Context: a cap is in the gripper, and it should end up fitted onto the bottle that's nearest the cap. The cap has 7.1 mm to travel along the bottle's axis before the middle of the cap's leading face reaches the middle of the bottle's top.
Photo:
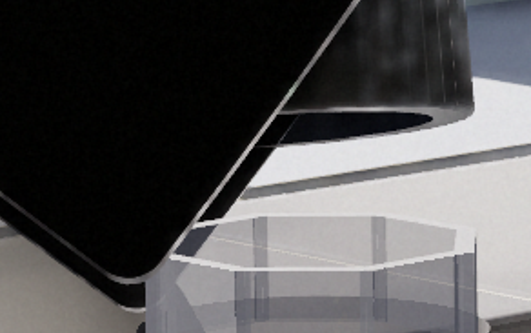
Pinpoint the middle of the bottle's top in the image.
(312, 239)

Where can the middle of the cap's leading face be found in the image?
(264, 131)

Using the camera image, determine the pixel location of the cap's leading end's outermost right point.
(475, 115)

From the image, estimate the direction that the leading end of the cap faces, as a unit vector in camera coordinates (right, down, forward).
[0.07, 0.99, -0.08]

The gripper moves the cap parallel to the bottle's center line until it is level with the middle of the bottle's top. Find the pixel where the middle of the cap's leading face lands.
(265, 230)

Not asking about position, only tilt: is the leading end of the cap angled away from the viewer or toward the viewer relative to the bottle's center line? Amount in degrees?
14.3° toward

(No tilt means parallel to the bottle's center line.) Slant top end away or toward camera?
toward

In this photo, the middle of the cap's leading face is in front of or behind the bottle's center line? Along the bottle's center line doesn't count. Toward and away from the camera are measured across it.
Behind

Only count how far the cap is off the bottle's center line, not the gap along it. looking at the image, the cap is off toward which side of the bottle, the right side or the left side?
the left side

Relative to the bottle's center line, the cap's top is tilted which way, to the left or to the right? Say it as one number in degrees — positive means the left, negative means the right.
3.7

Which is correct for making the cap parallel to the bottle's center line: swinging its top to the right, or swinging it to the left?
Right

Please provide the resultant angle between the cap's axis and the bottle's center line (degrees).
14.7
